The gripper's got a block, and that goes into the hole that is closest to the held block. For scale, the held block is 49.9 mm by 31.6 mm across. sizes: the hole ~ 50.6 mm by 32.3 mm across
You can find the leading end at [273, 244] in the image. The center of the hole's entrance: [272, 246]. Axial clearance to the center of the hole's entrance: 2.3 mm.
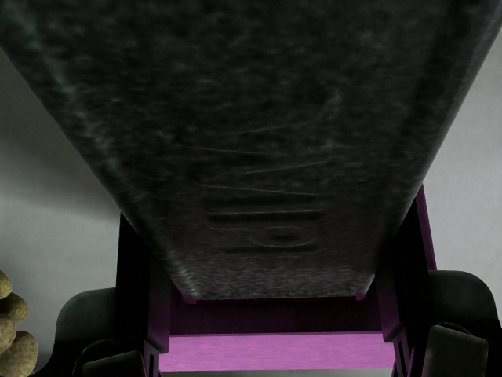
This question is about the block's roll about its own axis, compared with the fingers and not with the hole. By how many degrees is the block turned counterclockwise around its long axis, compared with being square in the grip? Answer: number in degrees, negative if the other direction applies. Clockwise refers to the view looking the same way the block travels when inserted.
-1
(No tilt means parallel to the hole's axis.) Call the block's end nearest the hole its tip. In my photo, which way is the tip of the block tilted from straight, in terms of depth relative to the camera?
Away from the camera
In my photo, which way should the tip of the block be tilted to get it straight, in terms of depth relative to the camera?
Toward the camera
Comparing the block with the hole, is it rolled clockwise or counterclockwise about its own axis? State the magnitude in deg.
0 degrees
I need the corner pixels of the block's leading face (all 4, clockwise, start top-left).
[187, 196], [356, 190], [366, 296], [183, 301]
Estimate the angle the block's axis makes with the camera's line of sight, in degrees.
18 degrees
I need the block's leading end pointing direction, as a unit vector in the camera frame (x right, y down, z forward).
[0.06, 0.41, 0.91]
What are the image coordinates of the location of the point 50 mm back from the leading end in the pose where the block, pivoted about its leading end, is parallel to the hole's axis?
[265, 150]
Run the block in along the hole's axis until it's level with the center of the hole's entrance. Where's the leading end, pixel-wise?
[273, 247]
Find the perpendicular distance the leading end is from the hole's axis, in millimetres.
0.2 mm
